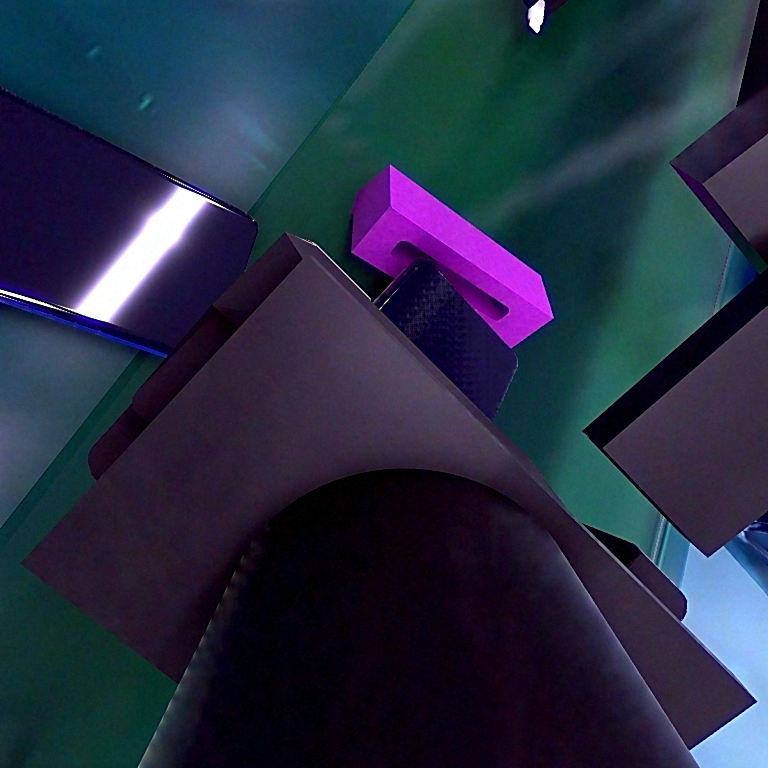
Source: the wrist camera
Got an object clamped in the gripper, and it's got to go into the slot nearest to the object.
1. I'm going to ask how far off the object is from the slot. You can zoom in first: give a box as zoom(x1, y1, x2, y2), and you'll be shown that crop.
zoom(280, 170, 570, 460)
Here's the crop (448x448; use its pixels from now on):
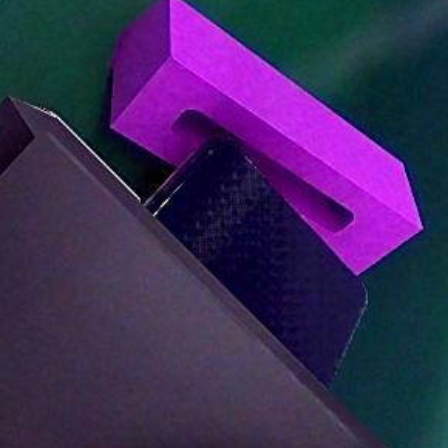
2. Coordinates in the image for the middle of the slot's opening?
x=268, y=175
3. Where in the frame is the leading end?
x=290, y=217
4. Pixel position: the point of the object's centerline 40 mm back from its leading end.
x=244, y=287
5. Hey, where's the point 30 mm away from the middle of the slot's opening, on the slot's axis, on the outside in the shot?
x=277, y=239
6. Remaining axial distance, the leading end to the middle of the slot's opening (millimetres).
18.1 mm
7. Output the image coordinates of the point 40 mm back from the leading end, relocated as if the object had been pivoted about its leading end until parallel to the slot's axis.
x=305, y=313
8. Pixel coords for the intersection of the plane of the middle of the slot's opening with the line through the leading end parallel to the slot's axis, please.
x=284, y=180
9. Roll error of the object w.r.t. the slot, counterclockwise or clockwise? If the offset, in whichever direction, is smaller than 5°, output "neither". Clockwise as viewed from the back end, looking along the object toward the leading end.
neither
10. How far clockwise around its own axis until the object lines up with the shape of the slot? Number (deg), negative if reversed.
0
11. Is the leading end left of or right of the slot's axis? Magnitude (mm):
right, 5.1 mm
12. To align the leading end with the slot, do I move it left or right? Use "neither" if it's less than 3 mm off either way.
left
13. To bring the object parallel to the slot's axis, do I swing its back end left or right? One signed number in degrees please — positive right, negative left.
23
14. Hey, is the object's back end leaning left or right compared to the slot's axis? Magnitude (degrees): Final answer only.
left, 23°
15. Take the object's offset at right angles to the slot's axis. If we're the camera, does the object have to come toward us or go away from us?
toward us
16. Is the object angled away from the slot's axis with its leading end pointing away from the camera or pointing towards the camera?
away
